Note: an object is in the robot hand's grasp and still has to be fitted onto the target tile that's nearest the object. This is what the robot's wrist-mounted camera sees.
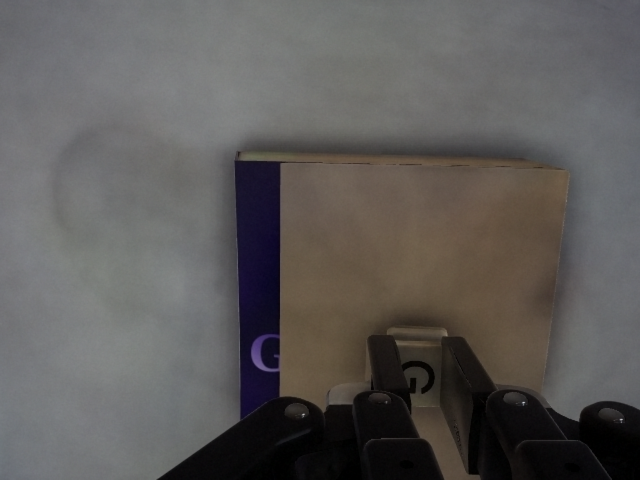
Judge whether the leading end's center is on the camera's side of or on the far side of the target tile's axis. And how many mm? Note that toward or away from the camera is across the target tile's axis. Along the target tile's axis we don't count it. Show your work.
Leading end at [410, 370], target tile at [416, 362]
Gap along the axis ≈ 7.9 mm
Pushed straight on, it lands at [408, 359]
Its miss has a component of 4.7 px towards the camera
Scale that way ≈ 2.86 px/mm
Offset = 4.7 / 2.86 = 1.6 mm
=> Camera's side, 1.6 mm
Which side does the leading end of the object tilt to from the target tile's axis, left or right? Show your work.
Leading end at [410, 370]
10 mm back along its center line: [416, 383]
If it were straight, that would be at [414, 386]
The difference has a component of 2.7 px right
At about 3.47 px/mm, that's 2.7 / 3.47 = 0.8 mm
Its rear end leans asin(0.8 / 10) = 5° that way, so its leading end points left
=> Left
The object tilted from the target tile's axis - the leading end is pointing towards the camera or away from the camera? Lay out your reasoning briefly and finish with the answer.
Leading end at [410, 370]
10 mm back along its center line: [416, 383]
If it were straight, that would be at [414, 386]
The difference has a component of 2.5 px towards the camera
At about 3.13 px/mm, that's 2.5 / 3.13 = 0.8 mm
Its rear end leans asin(0.8 / 10) = 5° that way, so its leading end points away from the camera
=> Away
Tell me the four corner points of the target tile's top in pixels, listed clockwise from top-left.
[387, 332], [449, 336], [444, 391], [384, 388]
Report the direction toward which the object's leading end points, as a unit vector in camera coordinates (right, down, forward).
[0.00, -0.15, 0.99]
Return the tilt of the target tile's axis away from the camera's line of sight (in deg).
27°
